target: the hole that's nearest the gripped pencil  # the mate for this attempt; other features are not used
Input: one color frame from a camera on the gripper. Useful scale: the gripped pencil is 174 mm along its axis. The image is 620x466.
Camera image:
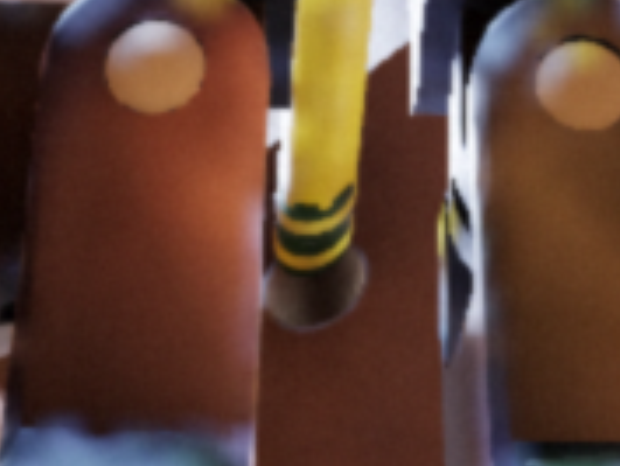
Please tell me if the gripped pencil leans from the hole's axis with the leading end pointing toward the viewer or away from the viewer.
Away
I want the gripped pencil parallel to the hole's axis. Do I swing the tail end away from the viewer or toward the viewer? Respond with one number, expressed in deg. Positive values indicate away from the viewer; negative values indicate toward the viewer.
3
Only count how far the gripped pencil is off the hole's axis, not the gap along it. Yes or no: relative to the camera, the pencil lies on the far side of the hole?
Yes
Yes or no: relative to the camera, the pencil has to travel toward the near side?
Yes
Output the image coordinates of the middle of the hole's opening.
(315, 282)
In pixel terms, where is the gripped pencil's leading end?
(314, 252)
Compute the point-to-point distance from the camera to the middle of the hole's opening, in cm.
21.9 cm
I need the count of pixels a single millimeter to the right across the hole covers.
10.1
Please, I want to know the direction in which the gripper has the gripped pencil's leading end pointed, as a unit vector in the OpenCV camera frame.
[-0.06, 0.66, 0.75]
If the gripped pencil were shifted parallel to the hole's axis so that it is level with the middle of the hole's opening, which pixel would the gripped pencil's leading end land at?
(313, 266)
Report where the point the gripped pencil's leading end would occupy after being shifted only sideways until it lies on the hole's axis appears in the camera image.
(316, 268)
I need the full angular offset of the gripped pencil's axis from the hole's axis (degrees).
3°
